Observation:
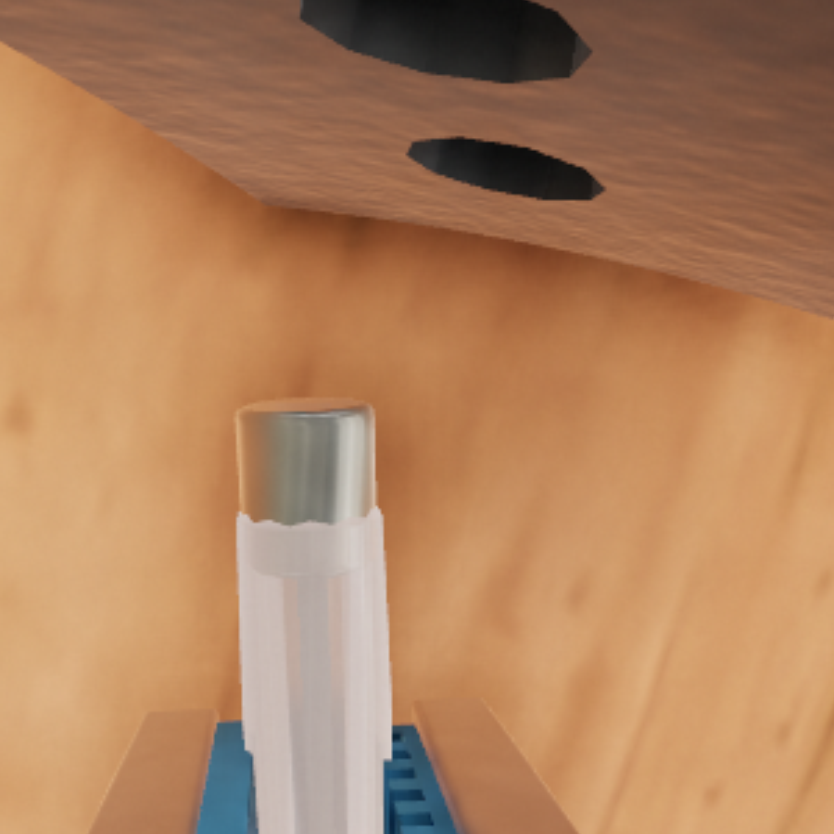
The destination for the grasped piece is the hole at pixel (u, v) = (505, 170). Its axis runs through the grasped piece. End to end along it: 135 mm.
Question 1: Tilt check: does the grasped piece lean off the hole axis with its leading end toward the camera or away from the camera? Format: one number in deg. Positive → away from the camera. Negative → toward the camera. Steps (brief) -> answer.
If it were straight, the grasped piece would be seen about 89° from end-on
It's seen about 97° from end-on
Its rear end leans 97 - 89 = 8° away from the camera, so its leading end points toward the camera
Answer: -8
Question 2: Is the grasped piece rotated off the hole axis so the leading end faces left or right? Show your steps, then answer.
Leading end at (303, 403)
20 mm back along its center line: (315, 686)
If it were straight, that would be at (252, 693)
The difference has a component of 59.6 px right
At about 14.33 px/mm, that's 59.6 / 14.33 = 4.2 mm
Its rear end leans asin(4.2 / 20) = 12° that way, so its leading end points left
Answer: left
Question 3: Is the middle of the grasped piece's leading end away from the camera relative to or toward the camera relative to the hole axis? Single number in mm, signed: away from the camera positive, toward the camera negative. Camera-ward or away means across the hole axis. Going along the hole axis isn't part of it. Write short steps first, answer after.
Leading end at (303, 403), hole at (505, 170)
Gap along the axis ≈ 18.5 mm
Pushed straight in, it lands at (353, 137)
Its miss has a component of 4.0 px toward the camera
Scale that way ≈ 3.78 px/mm
Offset = 4.0 / 3.78 = 1.1 mm
Answer: -1.1
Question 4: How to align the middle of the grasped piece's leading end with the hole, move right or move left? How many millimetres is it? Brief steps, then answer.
Leading end at (303, 403), hole at (505, 170)
Gap along the axis ≈ 18.5 mm
Pushed straight in, it lands at (353, 137)
Its miss has a component of 155.3 px left
Scale that way ≈ 15.63 px/mm
Offset = 155.3 / 15.63 = 9.9 mm
Answer: right, 9.9 mm
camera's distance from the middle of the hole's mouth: 7.4 cm
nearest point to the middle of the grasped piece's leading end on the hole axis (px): (454, 433)
